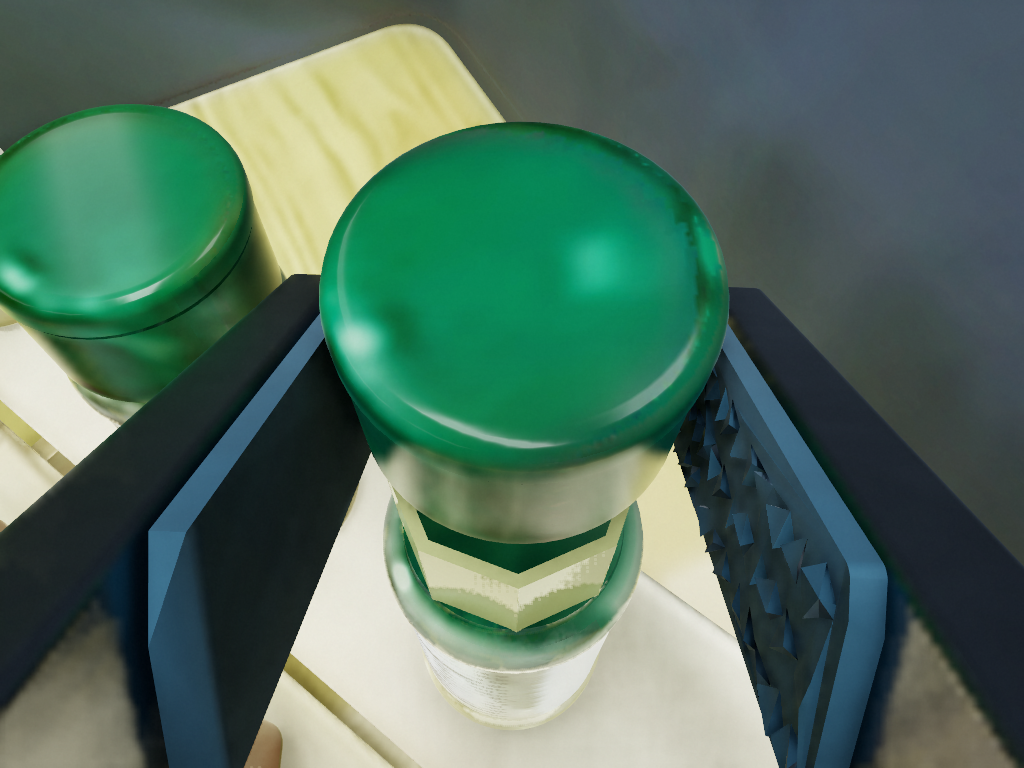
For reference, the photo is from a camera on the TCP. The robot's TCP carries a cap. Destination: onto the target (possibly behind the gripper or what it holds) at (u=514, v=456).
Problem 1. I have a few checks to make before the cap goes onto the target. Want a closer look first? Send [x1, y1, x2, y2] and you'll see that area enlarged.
[190, 178, 780, 768]
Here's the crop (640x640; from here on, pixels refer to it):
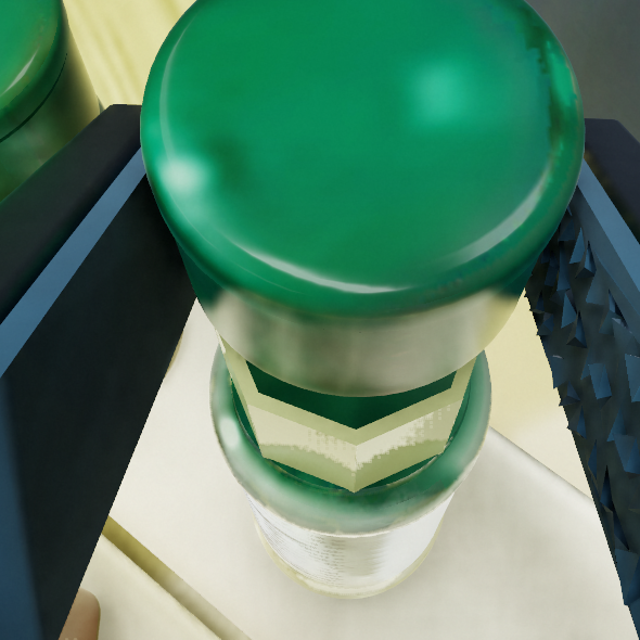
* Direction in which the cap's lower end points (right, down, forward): [-0.01, 0.45, 0.89]
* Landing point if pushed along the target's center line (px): (357, 248)
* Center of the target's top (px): (352, 302)
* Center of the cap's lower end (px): (357, 230)
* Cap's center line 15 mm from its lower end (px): (361, 152)
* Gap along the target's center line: 3.9 mm

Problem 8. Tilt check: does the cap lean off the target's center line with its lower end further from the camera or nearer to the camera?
Further

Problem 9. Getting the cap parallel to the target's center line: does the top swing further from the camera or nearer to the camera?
Further
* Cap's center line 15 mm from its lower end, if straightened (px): (359, 147)

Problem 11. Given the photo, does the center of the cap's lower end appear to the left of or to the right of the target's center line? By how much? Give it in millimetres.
0.5 mm right

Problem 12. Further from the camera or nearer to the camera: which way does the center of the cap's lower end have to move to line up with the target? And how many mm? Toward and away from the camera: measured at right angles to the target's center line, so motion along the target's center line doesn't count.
6.1 mm nearer

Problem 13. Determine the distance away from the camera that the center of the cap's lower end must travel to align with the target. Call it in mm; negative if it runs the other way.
-6.1
